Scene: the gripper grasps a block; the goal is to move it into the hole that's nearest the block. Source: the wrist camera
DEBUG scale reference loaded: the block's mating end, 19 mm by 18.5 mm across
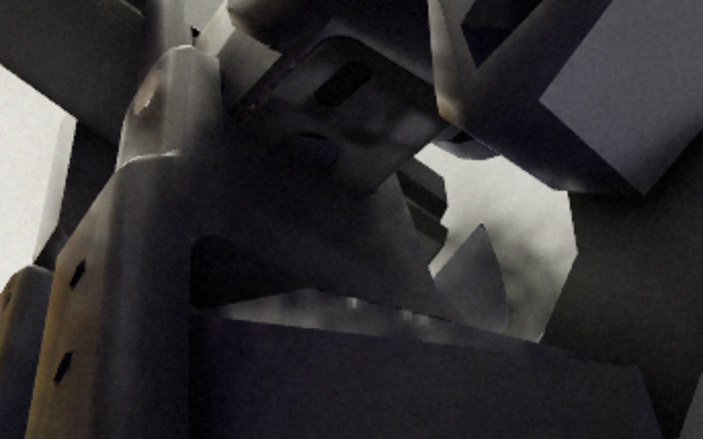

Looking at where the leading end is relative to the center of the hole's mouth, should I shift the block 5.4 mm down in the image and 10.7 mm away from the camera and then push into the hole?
No. That move goes the wrong way. Swing the block's rear end 3 degrees down in the image and 7 degrees towards the camera, pivoting on its leading end. Shift the block 5.4 mm down in the image and 10.7 mm towards the camera. Then guide it straight in.
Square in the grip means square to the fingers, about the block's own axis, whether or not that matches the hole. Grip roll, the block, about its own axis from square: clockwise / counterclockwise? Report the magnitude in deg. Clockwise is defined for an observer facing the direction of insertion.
Clockwise, 2 degrees
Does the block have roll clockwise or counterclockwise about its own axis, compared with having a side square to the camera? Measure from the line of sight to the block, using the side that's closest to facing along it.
Clockwise
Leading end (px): [411, 255]
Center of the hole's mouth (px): [446, 323]
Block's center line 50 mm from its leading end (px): [112, 53]
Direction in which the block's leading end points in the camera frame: [0.82, 0.56, 0.07]
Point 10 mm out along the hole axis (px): [384, 287]
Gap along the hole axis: 3.9 mm
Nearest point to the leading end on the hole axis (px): [422, 309]
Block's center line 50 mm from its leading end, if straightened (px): [103, 70]
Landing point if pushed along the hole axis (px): [434, 269]
